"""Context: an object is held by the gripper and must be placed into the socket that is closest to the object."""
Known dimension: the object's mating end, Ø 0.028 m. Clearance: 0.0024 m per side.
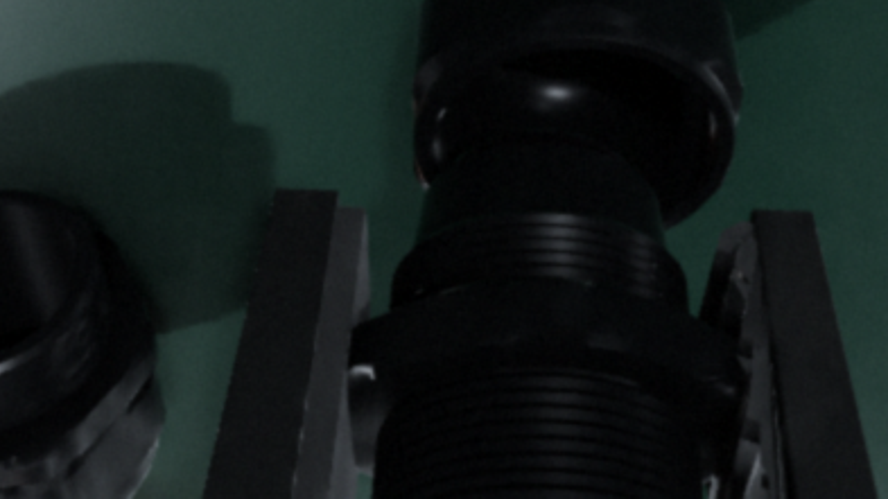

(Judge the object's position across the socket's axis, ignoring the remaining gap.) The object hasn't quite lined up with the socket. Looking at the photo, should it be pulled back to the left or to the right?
It should be pulled back to the right.
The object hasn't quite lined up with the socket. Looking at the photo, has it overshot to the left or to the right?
It has overshot to the left.
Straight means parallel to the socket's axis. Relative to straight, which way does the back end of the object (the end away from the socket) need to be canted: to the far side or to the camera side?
Camera side
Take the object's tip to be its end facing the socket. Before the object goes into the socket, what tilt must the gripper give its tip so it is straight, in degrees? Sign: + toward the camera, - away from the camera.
-7°
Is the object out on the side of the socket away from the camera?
Yes
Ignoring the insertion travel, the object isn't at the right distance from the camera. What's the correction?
Bring it closer to the camera.
